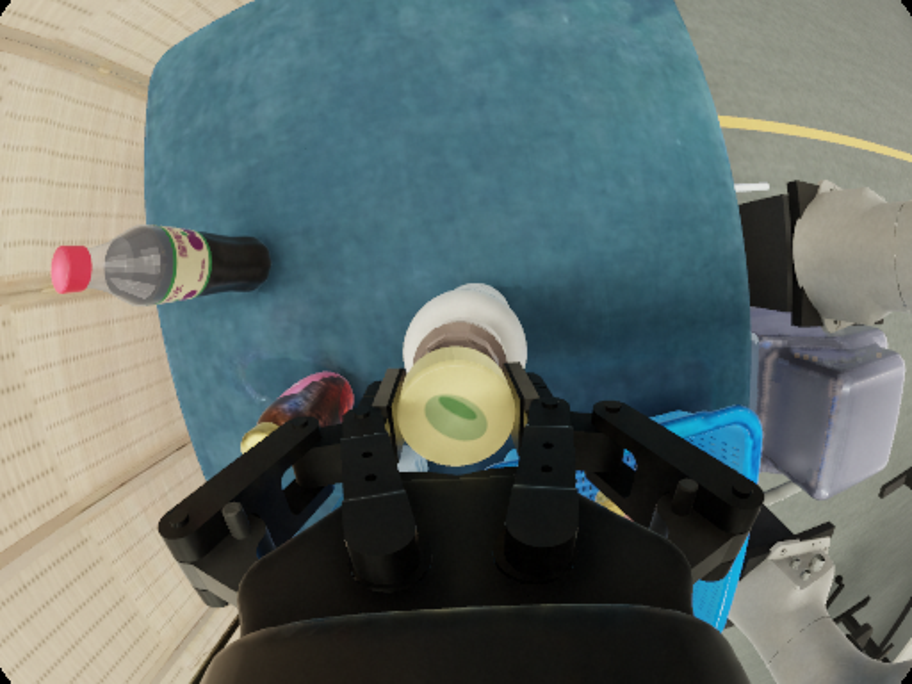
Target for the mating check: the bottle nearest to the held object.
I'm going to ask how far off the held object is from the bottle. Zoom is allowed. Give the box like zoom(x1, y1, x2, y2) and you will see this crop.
zoom(330, 280, 510, 460)
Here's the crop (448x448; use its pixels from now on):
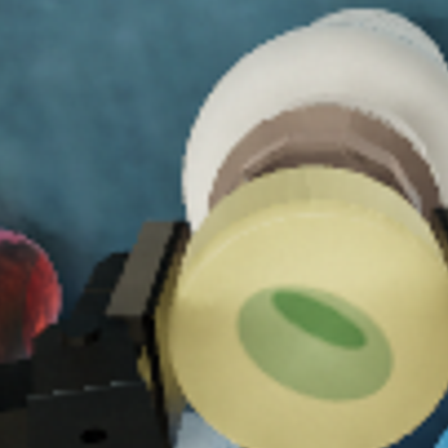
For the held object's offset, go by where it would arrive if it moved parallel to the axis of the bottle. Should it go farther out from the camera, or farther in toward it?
Farther in toward the camera, 4 mm.
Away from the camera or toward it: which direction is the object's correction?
Toward the camera.
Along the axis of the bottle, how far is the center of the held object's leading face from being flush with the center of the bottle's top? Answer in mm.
Unclear from this far: roughly 7 to 23 mm. A closer look would settle it.
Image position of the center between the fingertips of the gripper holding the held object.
x=312, y=282
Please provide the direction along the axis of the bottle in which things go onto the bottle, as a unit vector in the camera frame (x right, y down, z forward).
[0.09, -0.17, 0.98]
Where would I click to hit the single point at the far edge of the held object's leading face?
x=278, y=401
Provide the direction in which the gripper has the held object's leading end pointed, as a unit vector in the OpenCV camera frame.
[-0.02, -0.27, 0.96]
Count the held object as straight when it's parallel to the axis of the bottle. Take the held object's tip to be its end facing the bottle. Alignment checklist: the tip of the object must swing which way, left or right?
right
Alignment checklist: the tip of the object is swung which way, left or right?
left
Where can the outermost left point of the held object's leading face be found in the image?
x=183, y=258
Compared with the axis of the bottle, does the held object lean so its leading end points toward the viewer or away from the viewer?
Toward
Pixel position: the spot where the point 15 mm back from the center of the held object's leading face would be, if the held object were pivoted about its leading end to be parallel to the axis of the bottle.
x=303, y=324
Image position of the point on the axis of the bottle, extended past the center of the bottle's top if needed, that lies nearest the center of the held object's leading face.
x=312, y=264
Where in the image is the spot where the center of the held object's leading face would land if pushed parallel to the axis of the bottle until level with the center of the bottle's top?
x=318, y=272
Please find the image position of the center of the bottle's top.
x=317, y=247
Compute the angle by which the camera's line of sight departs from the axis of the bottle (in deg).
16°
